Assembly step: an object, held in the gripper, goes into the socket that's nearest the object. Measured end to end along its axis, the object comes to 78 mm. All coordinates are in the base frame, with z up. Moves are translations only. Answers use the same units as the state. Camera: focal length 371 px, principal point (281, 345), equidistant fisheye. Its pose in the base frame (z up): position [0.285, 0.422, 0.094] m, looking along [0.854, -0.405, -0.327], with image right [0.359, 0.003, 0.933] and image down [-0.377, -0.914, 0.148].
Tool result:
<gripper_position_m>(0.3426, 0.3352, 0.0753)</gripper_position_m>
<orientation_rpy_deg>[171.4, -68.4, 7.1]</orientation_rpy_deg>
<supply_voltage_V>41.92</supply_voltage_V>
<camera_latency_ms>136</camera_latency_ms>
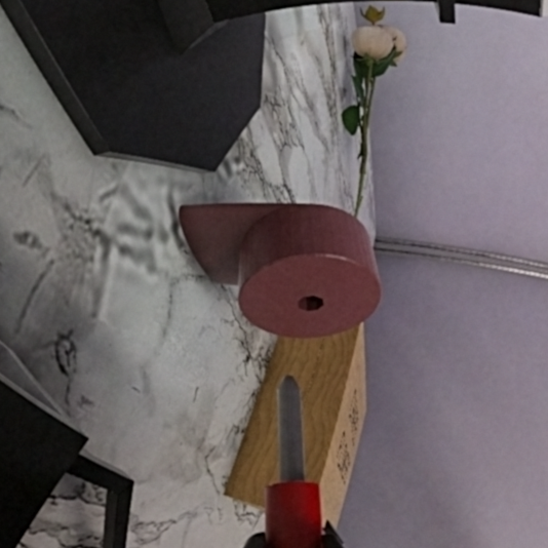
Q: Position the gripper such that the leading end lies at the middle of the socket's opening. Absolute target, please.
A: (0.3690, 0.3523, 0.0741)
